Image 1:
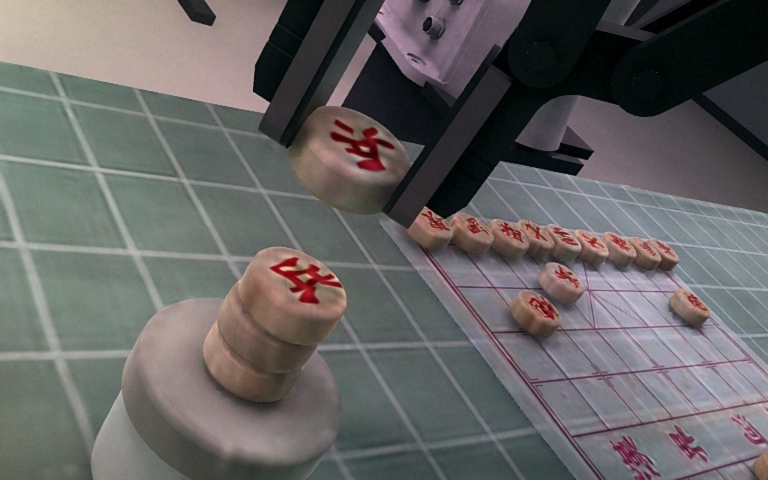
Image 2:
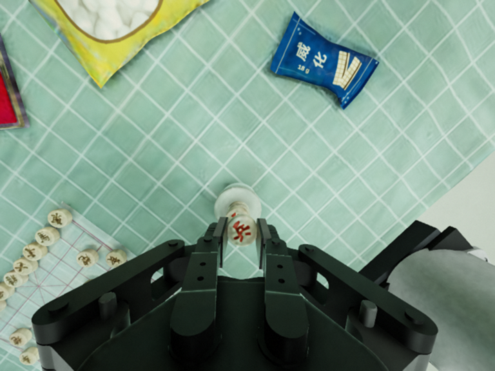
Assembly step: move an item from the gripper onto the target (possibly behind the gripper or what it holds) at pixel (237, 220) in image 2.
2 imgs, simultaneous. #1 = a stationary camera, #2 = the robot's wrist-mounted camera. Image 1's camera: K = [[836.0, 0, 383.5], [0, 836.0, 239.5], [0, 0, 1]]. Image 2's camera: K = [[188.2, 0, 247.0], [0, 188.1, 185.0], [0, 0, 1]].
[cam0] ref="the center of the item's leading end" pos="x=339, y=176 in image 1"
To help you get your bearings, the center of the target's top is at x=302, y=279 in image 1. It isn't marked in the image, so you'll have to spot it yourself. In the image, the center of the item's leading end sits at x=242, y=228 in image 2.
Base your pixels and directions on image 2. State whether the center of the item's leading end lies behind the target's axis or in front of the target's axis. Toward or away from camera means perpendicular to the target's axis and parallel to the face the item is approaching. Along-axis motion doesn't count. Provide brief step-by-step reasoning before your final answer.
Image 2: leading end at x=242, y=228, target at x=237, y=220
Image 1: leading end at x=339, y=176, target at x=302, y=279
Let g be the gap along the axis, d the offset away from image 2's camera, and s the offset to the right in image 2
s ≈ 4.6 mm
In image 2 it looks 6.2 mm out along the axis: 0.37 g + 0.93 d - 0.03 s = 6.2
In image 1 it looks 22.9 mm out along the axis: 0.85 g + 0.53 d + 0.02 s = 22.9
Solving: g = 30.0 mm, d = -5.1 mm
Answer: in front

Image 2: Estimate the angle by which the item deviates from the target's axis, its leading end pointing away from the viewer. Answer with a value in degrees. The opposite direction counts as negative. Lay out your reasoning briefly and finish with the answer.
Leading end at x=242, y=228
10 mm back along its center line: x=242, y=231
If it were straight, that would be at x=242, y=233
The difference has a component of 1.7 px toward the viewer
At about 1.18 px/mm, that's 1.7 / 1.18 = 1.4 mm
Its back end leans asin(1.4 / 10) = 8° that way, so its leading end points away from the viewer
Answer: 8

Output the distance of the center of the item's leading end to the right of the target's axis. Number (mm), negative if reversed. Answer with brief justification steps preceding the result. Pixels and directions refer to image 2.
Leading end at x=242, y=228, target at x=237, y=220
Gap along the axis ≈ 30.0 mm
Pushed straight on, it lands at x=242, y=216
Its miss has a component of 4.6 px to the right
Scale that way ≈ 1.0 px/mm
Offset = 4.6 / 1.0 = 4.6 mm
Answer: 4.6
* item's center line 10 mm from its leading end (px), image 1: x=360, y=141
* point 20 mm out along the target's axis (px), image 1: x=342, y=215
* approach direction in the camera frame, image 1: [-0.49, 0.75, 0.45]
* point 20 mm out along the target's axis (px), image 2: x=236, y=228
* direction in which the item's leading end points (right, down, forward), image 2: [-0.03, -0.05, 1.00]
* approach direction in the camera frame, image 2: [-0.03, -0.19, 0.98]
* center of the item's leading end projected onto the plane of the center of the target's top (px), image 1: x=278, y=277

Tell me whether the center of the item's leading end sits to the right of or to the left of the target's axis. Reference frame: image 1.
left

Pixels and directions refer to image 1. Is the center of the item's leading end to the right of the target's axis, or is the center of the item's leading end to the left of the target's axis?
left

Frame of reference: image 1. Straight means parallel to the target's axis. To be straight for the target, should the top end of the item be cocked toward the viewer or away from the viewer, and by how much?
Away from the viewer, 8°
